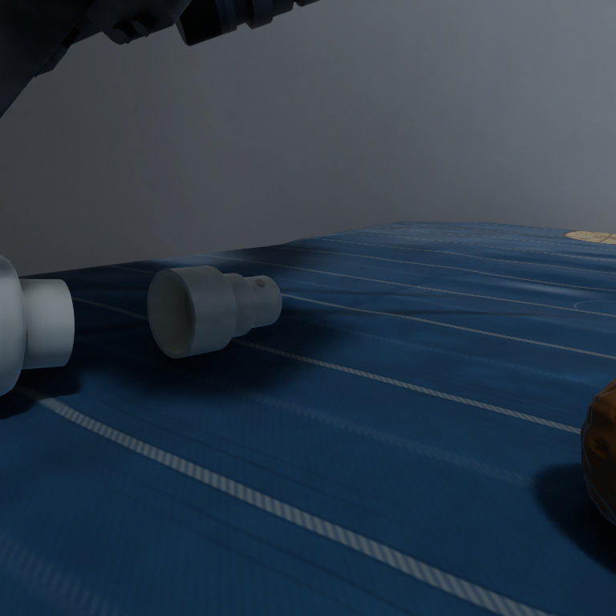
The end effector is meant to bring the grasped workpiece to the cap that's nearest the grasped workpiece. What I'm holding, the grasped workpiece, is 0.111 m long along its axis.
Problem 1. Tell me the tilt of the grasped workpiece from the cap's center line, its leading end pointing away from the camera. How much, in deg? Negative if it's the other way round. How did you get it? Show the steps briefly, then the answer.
If it were straight, the grasped workpiece would be seen about 69° from end-on
It's seen about 73° from end-on
Its rear end leans 73 - 69 = 4° farther from the camera, so its leading end points closer to the camera
=> -4
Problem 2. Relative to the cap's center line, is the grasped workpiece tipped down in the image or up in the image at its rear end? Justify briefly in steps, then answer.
Leading end at (60, 322)
10 mm back along its center line: (14, 324)
If it were straight, that would be at (15, 328)
The difference has a component of 4.7 px up in the image
At about 4.44 px/mm, that's 4.7 / 4.44 = 1.1 mm
Its rear end leans asin(1.1 / 10) = 6° that way, so its leading end points down in the image
=> up
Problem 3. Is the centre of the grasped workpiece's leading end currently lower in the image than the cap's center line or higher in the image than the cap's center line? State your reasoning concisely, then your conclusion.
Leading end at (60, 322), cap at (170, 314)
Gap along the axis ≈ 29.9 mm
Pushed straight in, it lands at (170, 307)
Its miss has a component of 6.0 px up in the image
Scale that way ≈ 3.68 px/mm
Offset = 6.0 / 3.68 = 1.6 mm
=> higher
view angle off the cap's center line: 59°
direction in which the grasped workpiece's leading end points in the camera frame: [0.78, -0.02, 0.63]
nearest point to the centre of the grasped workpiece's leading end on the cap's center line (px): (60, 329)
